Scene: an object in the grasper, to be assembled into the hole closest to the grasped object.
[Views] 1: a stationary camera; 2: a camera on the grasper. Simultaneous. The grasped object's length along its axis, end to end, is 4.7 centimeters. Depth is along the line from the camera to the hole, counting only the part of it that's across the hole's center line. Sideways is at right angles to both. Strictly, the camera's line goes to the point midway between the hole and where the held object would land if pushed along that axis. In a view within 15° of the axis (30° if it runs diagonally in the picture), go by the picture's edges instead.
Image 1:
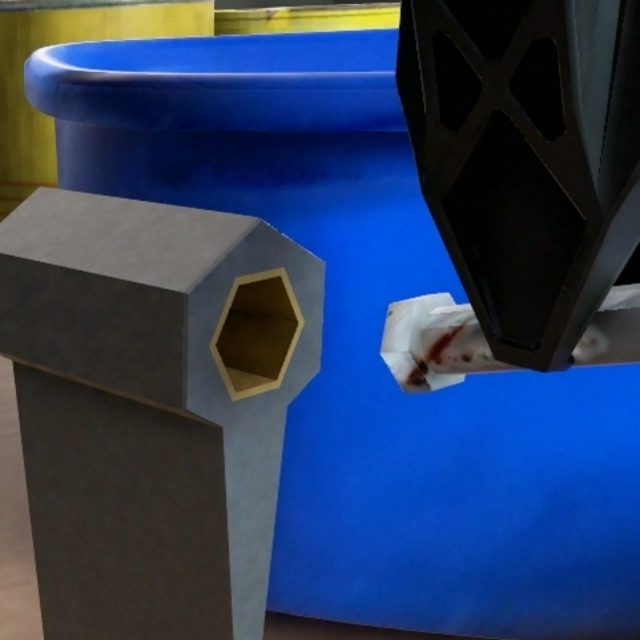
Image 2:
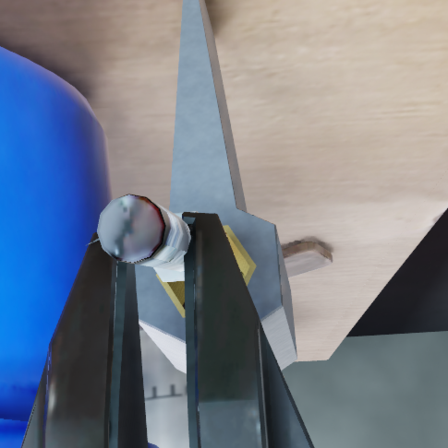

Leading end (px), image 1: (410, 344)
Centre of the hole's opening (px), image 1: (258, 334)
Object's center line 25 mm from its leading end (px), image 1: (629, 324)
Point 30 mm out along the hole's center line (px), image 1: (472, 385)
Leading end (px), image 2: (182, 247)
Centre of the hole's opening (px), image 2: (205, 270)
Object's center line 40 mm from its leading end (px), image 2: (140, 232)
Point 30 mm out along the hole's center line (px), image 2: (177, 211)
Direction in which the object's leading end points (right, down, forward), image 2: [0.11, 0.17, 0.98]
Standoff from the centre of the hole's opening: 21.6 mm
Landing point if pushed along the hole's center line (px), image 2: (202, 286)
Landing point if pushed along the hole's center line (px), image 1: (262, 312)
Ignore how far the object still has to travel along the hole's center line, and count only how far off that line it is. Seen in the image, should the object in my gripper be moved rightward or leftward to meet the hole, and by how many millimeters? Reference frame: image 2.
Rightward, 1.7 mm
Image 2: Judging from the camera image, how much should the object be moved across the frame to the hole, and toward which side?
1.7 mm toward the right
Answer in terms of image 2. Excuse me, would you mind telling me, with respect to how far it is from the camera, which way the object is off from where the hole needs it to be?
Too near the camera
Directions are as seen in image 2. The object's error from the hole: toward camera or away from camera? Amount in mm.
Toward camera, 2.3 mm.
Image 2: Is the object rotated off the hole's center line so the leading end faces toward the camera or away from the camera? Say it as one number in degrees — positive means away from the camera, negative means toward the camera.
+15
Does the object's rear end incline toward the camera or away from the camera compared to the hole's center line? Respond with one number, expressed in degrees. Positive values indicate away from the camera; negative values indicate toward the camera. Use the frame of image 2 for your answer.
-15
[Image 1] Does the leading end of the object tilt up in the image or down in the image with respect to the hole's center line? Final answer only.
Down
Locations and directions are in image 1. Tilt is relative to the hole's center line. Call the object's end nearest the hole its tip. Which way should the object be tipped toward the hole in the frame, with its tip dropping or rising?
rising
